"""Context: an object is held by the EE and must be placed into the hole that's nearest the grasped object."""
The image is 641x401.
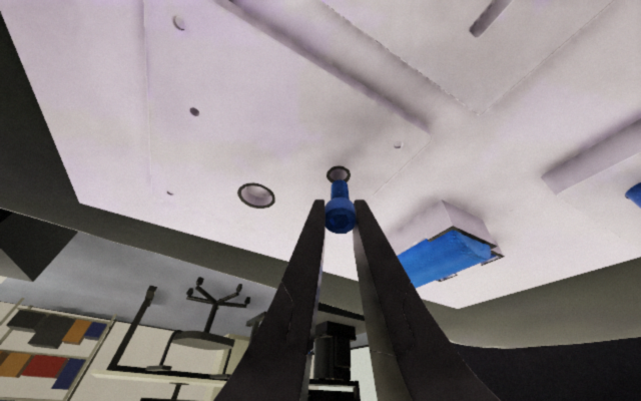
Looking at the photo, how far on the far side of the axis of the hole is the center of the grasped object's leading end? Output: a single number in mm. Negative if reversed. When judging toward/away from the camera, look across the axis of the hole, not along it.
0
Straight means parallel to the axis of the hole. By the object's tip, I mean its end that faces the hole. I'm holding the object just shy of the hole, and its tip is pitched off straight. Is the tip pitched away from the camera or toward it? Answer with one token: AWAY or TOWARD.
AWAY
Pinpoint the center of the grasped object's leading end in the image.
(339, 186)
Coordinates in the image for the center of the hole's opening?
(338, 175)
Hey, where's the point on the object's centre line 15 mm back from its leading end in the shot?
(339, 203)
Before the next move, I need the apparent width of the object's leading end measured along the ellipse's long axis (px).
17
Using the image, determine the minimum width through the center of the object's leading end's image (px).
15
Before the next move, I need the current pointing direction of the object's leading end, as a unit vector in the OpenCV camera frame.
[0.06, -0.53, 0.85]
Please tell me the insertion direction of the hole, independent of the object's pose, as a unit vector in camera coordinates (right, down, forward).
[0.04, -0.75, 0.66]
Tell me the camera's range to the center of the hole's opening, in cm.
11.7 cm
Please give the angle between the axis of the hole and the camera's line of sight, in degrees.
42
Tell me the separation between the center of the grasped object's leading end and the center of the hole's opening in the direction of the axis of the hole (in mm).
8
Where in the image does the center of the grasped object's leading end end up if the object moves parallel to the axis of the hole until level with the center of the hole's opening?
(339, 175)
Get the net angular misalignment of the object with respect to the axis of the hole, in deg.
16
